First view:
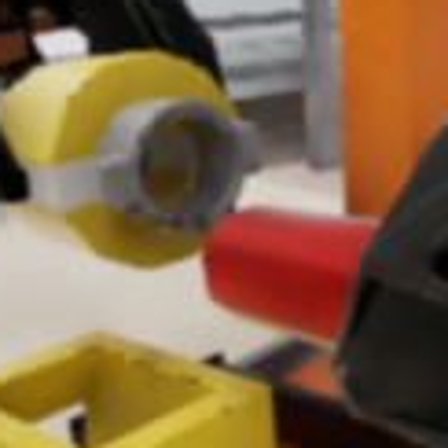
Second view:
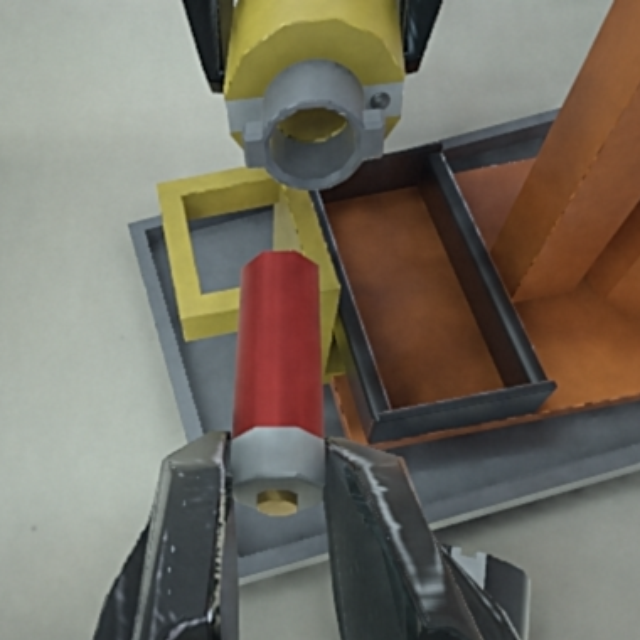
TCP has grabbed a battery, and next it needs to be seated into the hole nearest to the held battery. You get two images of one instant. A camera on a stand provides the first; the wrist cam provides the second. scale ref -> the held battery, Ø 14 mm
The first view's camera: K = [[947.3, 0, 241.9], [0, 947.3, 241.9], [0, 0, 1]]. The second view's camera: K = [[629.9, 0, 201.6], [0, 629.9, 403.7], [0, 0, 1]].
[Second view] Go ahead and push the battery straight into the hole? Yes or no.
No. Shift the battery 5 mm to the right and 10 mm toward the viewer. Then guide it straight in.
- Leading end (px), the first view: [246, 261]
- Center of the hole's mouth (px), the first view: [191, 166]
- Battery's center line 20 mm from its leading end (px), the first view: [344, 283]
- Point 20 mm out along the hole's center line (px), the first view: [265, 174]
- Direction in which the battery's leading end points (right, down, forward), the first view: [-0.55, -0.11, 0.83]
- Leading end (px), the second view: [280, 274]
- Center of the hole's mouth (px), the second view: [312, 149]
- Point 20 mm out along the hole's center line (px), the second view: [312, 226]
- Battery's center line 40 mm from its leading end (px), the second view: [277, 472]
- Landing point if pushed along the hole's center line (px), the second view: [283, 193]
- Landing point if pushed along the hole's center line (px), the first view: [169, 241]
